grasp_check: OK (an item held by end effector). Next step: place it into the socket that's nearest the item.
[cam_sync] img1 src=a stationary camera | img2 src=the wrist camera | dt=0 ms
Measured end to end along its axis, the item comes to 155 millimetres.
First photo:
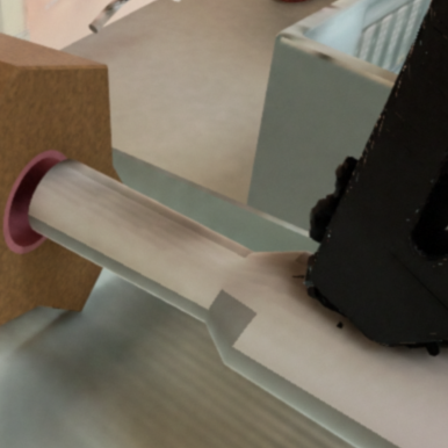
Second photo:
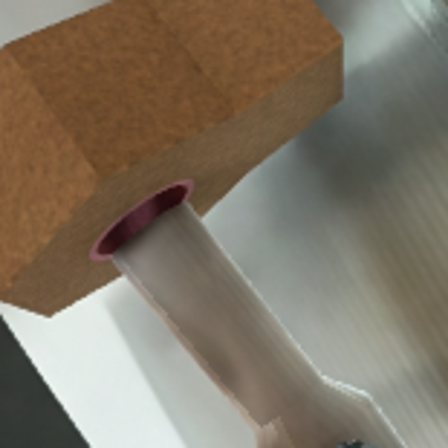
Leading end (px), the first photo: (55, 195)
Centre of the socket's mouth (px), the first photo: (39, 201)
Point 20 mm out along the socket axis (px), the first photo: (126, 238)
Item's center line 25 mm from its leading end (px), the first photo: (161, 253)
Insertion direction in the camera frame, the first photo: [-0.82, -0.35, 0.45]
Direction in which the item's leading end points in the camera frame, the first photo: [-0.77, -0.43, 0.46]
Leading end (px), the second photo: (148, 228)
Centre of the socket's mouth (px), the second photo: (142, 220)
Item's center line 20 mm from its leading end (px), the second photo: (215, 320)
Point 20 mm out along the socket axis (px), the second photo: (207, 310)
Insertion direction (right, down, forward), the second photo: [-0.60, -0.79, 0.14]
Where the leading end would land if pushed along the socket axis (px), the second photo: (140, 217)
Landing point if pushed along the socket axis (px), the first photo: (45, 190)

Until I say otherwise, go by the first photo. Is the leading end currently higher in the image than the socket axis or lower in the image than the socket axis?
Higher

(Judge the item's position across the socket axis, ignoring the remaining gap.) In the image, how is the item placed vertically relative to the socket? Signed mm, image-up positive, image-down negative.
+2.4 mm

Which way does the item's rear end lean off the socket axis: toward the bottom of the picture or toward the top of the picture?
Down

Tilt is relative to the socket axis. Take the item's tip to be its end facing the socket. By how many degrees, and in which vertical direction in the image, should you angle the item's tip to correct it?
5° down

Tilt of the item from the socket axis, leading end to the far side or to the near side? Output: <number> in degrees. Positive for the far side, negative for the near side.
1

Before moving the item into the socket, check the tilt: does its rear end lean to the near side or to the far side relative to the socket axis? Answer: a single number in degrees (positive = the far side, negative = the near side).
-1

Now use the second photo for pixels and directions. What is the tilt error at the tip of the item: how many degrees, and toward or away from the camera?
5° toward the camera

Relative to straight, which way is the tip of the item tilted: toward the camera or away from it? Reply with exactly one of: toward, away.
toward
